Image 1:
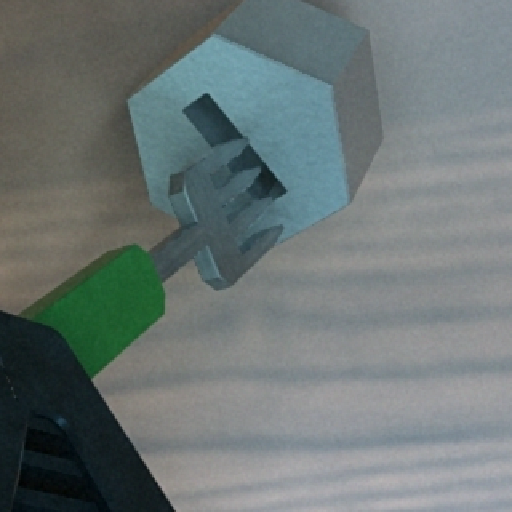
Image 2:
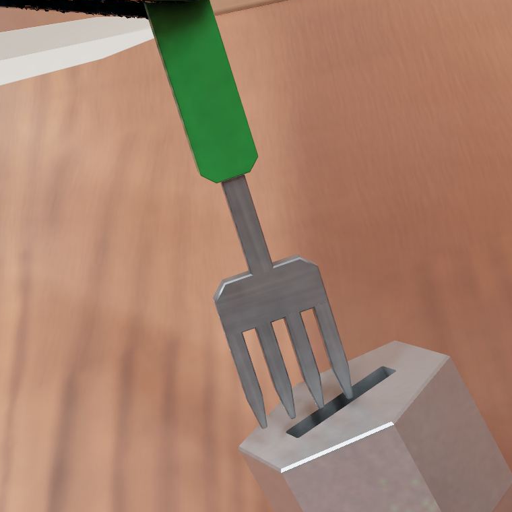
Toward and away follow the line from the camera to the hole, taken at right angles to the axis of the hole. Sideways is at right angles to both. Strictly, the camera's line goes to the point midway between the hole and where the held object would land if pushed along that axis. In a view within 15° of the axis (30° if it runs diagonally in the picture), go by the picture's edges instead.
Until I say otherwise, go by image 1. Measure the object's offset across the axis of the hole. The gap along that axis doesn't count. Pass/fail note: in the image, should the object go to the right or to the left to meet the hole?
To the left
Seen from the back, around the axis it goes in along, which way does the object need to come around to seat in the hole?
Counterclockwise
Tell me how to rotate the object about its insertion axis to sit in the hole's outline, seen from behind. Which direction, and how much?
Counterclockwise, 14 degrees
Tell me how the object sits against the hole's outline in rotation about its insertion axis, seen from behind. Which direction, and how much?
Clockwise, 14 degrees
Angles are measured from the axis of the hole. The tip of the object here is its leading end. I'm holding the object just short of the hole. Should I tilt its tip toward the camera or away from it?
Toward the camera.
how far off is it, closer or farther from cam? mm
farther, 1.6 mm
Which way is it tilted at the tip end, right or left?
right
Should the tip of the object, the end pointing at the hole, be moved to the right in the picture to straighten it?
No
